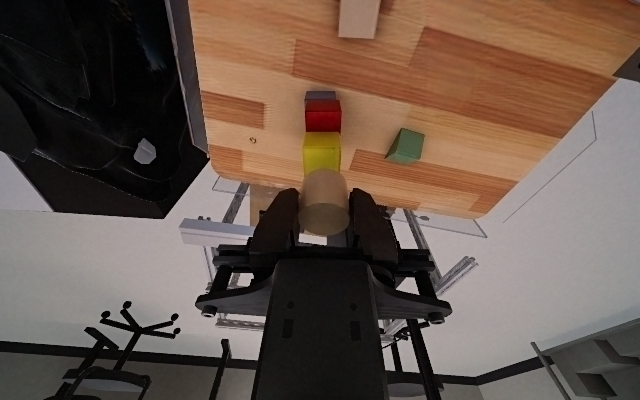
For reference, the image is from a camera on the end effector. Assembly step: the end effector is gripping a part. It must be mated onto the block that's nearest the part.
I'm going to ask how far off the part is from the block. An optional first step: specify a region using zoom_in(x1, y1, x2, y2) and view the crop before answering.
zoom_in(260, 90, 400, 230)
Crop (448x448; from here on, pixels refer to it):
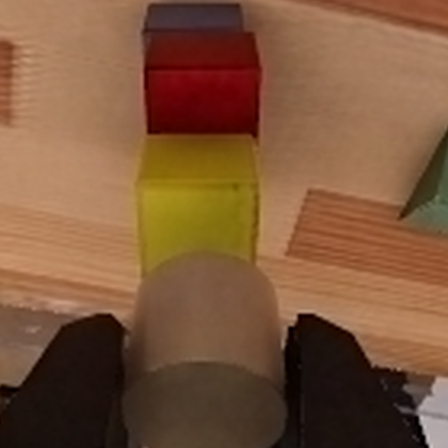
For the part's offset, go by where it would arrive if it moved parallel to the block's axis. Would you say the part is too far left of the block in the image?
No
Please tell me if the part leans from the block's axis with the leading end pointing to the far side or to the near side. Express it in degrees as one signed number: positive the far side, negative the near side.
-4
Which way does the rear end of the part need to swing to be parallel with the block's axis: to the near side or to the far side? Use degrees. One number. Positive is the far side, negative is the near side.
-4
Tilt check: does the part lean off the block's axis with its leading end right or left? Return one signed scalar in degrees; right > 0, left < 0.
0
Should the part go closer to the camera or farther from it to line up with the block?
Farther
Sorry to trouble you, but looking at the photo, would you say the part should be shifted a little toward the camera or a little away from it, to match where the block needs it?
away
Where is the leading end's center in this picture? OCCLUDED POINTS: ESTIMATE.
x=206, y=307
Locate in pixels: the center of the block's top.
x=197, y=239
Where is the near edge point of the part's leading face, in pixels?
x=207, y=248
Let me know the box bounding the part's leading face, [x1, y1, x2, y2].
[134, 248, 278, 357]
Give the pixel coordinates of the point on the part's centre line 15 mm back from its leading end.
x=205, y=360
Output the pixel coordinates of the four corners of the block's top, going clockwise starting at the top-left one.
x=133, y=185, x=259, y=184, x=254, y=288, x=141, y=288
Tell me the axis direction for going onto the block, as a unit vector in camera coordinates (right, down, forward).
[0.02, -0.65, 0.76]
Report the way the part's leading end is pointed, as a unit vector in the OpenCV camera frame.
[0.03, -0.71, 0.71]
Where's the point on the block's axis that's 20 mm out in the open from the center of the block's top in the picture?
x=196, y=288
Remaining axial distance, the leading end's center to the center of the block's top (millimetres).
32.2 mm
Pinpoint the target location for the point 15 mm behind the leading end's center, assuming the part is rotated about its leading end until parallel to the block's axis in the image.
x=205, y=356
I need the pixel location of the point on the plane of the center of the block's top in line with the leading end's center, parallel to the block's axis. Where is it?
x=206, y=225
